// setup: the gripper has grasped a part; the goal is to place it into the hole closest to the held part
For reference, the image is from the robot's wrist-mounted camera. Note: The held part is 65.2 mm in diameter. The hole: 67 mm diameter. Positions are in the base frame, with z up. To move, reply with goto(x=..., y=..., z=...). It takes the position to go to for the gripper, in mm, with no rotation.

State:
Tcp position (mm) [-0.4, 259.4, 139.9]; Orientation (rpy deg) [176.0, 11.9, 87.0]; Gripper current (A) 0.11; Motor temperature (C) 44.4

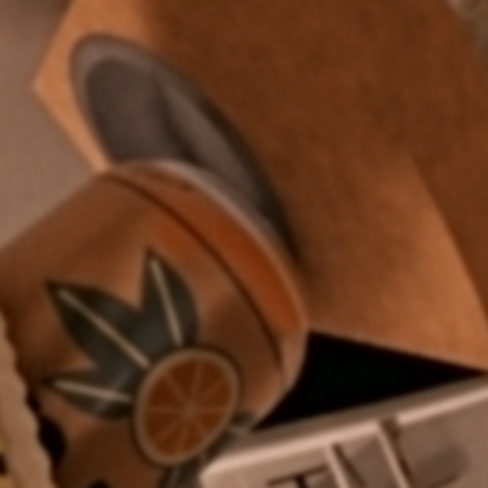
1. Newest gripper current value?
0.11 A
